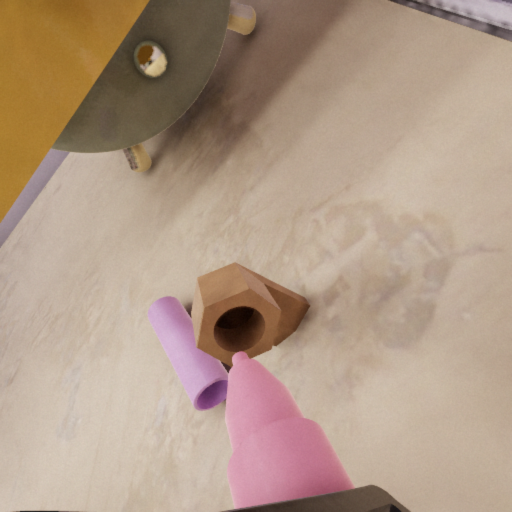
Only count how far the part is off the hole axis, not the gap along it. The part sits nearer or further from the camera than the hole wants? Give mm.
Nearer, 3.9 mm.

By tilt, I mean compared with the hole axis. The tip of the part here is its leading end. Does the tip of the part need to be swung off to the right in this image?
Yes.

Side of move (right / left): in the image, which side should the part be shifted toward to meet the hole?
Right

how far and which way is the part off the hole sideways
2.9 mm left

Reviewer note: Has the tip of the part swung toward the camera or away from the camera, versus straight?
The tip has swung 2° toward the camera.
